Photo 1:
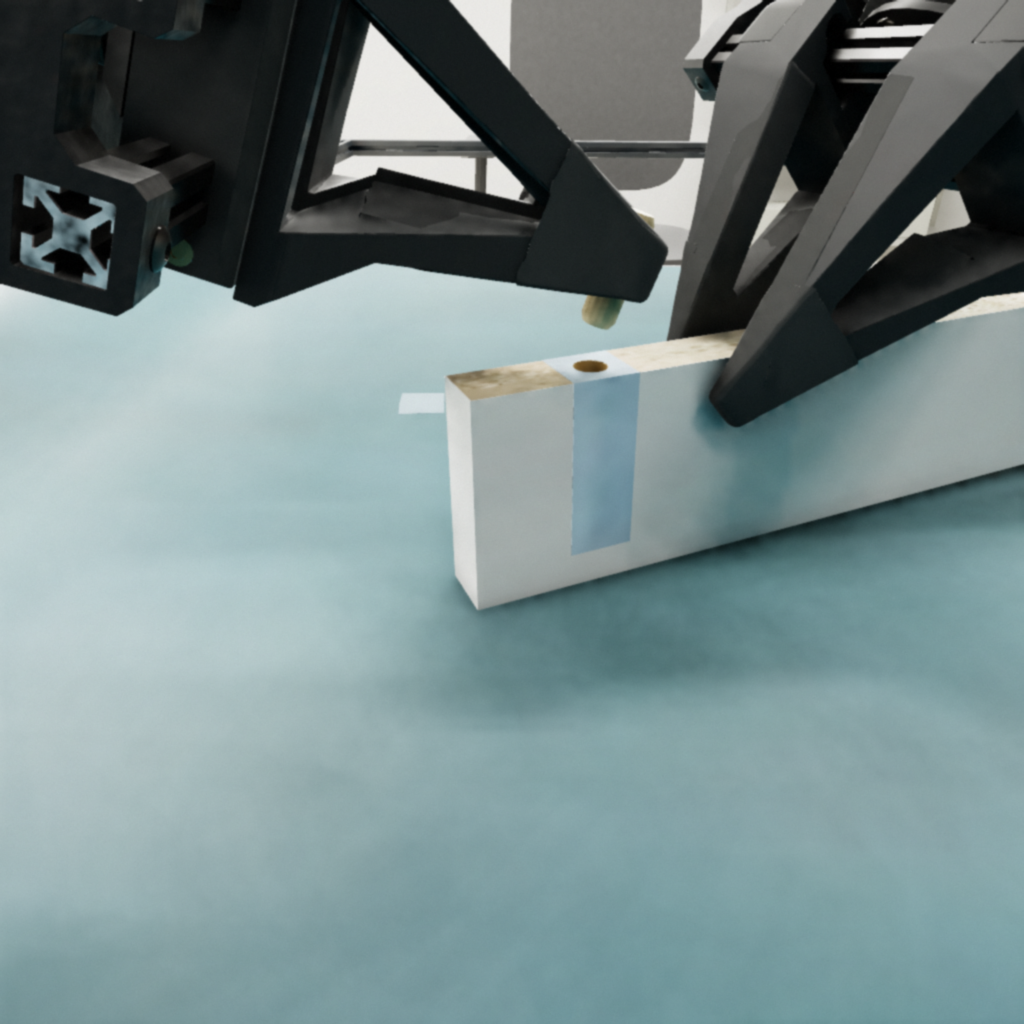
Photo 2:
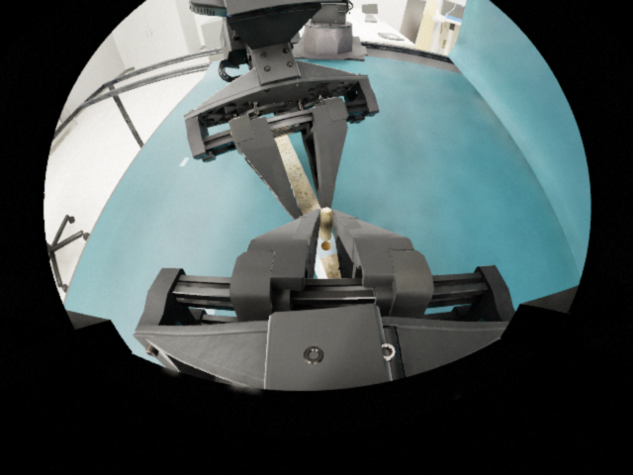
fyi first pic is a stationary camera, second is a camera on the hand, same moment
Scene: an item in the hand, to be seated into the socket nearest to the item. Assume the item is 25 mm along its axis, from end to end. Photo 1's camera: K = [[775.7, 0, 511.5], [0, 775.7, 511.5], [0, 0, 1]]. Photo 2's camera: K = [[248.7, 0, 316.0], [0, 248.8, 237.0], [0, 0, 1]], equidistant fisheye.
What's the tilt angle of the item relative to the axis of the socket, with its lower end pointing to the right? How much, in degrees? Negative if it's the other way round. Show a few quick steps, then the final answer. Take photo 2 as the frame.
Lower end at [325, 238]
20 mm back along its center line: [326, 216]
If it were straight, that would be at [326, 222]
The difference has a component of 0.0 px to the left
At about 1.51 px/mm, that's 0.0 / 1.51 = 0.0 mm
Its tail end leans asin(0.0 / 20) = 0° that way
Answer: 0

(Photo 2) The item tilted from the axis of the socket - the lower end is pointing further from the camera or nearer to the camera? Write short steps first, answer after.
If it were straight, the item would be seen about 31° from end-on
It's seen about 49° from end-on
Its tail end leans 49 - 31 = 18° further from the camera, so its lower end points nearer to the camera
Answer: nearer

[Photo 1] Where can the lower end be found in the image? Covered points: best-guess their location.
[595, 323]

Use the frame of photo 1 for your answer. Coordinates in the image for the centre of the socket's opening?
[590, 366]

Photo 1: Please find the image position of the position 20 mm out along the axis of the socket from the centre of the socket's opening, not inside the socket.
[595, 277]

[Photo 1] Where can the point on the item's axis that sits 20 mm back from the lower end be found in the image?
[630, 234]

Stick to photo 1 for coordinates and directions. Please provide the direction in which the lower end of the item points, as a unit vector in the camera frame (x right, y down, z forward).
[-0.32, 0.82, 0.47]

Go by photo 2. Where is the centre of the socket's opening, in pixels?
[326, 245]

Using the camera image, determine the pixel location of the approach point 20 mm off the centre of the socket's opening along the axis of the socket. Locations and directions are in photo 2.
[326, 231]

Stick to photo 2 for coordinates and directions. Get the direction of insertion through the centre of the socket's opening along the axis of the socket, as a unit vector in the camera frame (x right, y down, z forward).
[0.02, 0.51, 0.86]

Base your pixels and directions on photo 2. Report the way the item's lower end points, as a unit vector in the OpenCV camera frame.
[0.00, 0.76, 0.65]

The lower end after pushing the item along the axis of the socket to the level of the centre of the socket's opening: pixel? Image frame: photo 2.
[325, 245]

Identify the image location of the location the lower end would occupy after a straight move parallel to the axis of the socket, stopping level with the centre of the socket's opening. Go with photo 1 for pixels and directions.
[593, 365]
